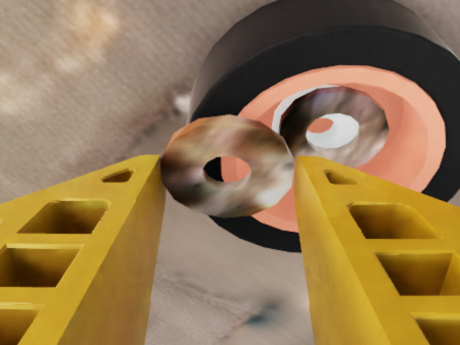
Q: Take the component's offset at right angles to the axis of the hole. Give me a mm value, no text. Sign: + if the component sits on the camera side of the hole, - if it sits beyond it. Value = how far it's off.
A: 4
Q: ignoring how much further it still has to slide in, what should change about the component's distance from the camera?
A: make it farther
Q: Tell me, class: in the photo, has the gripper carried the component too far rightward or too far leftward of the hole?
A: It has carried it too far leftward.
